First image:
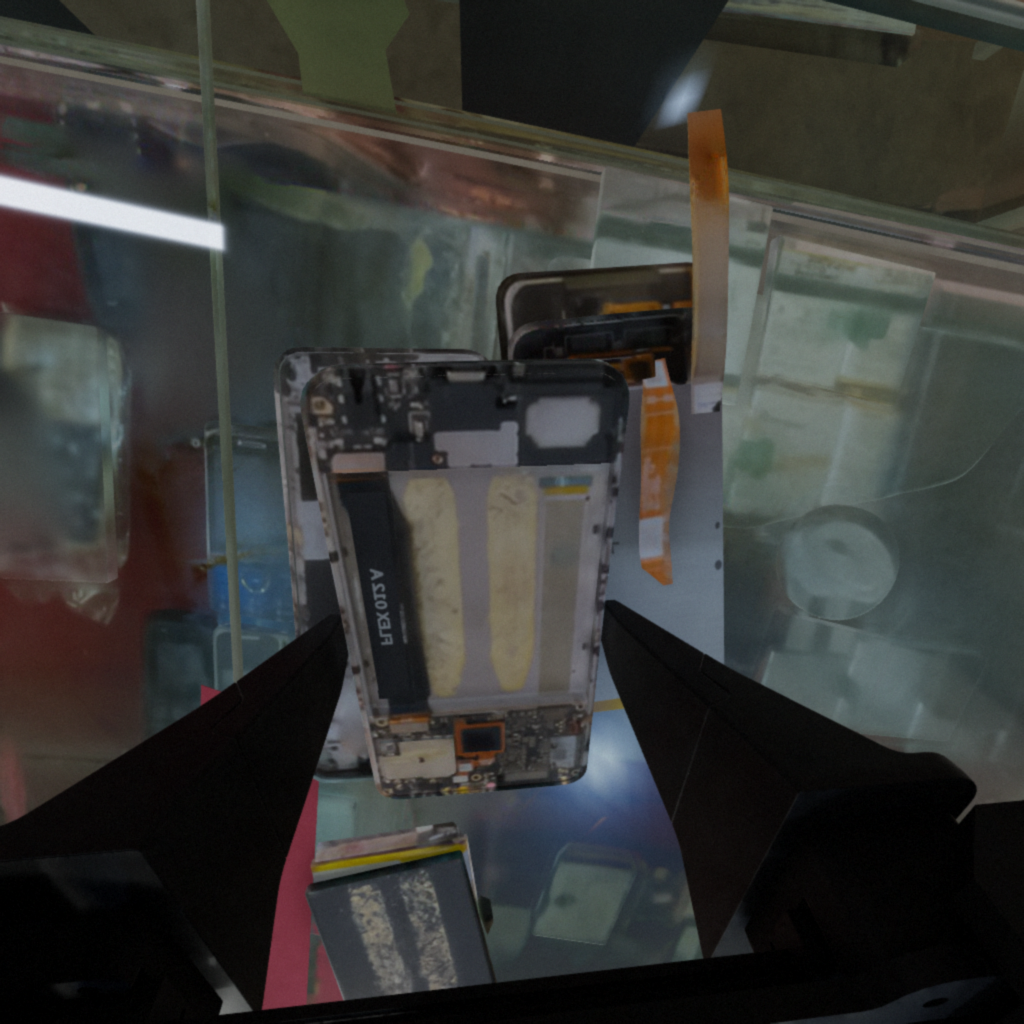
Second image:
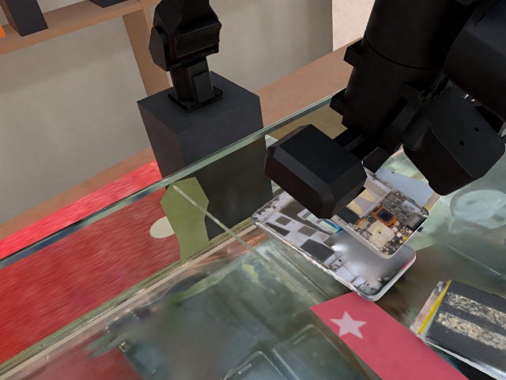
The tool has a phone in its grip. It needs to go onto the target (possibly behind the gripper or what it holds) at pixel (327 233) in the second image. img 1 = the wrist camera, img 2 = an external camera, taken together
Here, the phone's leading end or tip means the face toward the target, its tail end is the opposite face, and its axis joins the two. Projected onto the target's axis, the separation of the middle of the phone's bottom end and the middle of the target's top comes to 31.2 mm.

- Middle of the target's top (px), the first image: (393, 584)
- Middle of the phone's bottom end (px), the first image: (476, 617)
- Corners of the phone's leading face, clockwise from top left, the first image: (296, 362), (625, 357), (581, 766), (381, 784)
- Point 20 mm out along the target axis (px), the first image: (382, 609)
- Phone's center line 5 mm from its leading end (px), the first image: (477, 630)
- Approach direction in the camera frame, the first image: [-0.08, -0.22, 0.97]
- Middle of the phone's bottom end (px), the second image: (344, 191)
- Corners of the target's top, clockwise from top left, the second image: (246, 216), (292, 183), (421, 252), (374, 301)
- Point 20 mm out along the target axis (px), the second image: (326, 217)
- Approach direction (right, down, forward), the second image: [0.13, 0.77, 0.63]
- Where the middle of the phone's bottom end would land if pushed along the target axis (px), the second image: (344, 216)
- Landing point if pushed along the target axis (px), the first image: (475, 578)
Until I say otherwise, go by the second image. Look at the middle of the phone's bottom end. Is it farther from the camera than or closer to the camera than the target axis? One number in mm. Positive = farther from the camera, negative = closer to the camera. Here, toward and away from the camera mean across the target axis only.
+22.0
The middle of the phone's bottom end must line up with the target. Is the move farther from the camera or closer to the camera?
Closer
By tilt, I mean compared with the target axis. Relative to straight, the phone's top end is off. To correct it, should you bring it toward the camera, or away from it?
away
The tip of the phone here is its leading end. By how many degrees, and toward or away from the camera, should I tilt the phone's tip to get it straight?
9 degrees, toward the camera.
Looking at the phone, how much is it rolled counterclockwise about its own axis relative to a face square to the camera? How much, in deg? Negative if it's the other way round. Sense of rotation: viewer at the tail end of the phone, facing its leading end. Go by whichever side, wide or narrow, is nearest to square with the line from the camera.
-23
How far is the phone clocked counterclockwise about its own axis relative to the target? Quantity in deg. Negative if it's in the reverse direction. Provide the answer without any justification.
+2
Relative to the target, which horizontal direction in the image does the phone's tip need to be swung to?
Right
